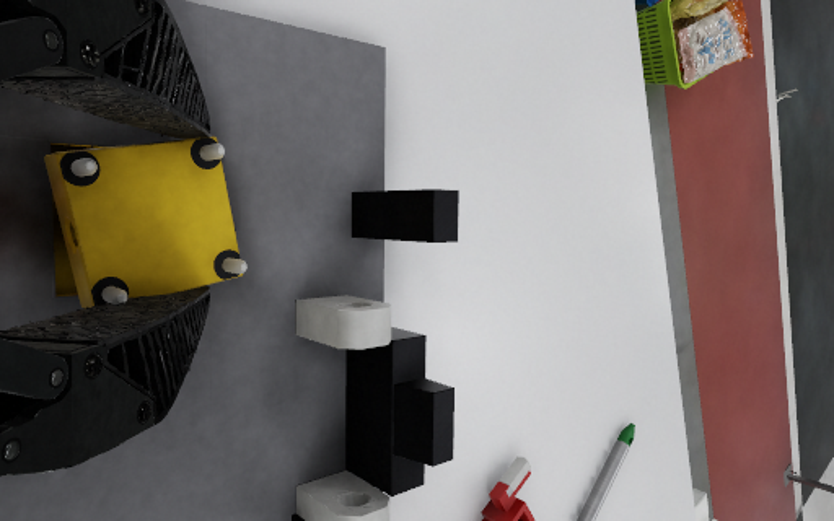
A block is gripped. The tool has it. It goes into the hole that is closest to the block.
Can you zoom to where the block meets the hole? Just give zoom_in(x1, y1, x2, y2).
zoom_in(0, 40, 320, 360)
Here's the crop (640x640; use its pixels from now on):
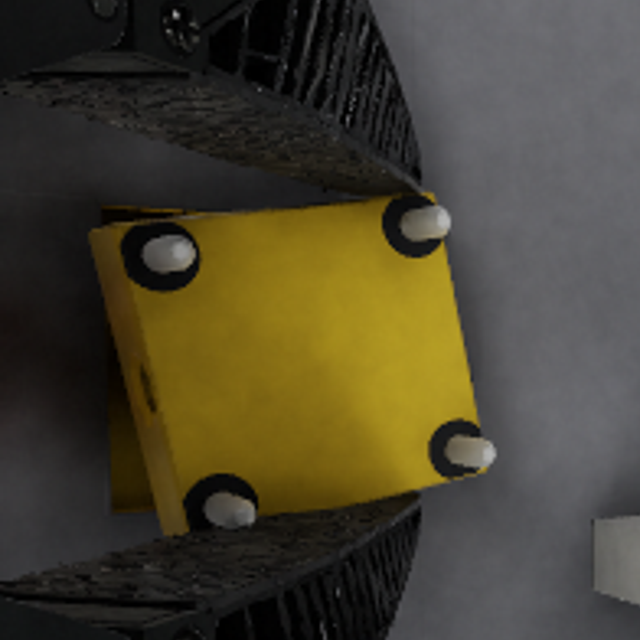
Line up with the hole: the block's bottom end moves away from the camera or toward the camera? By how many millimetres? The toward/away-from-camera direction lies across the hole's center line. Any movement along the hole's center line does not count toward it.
Toward, 1 mm
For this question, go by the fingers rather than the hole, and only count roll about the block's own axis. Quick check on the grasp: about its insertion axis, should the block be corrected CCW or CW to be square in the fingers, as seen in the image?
CW
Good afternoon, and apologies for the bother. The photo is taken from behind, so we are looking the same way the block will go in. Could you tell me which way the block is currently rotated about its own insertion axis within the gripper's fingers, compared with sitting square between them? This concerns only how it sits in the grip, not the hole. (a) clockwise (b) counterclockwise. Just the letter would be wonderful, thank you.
b
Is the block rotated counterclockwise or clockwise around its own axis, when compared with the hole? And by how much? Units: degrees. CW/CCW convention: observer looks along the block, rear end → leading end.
Counterclockwise, 11°
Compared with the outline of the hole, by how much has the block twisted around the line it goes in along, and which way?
Anticlockwise, 11°.
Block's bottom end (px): (282, 359)
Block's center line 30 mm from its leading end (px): (347, 361)
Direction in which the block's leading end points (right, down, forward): [-0.65, -0.06, 0.76]
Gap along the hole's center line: 3 mm
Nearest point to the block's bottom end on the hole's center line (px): (278, 361)
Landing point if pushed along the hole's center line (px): (276, 358)
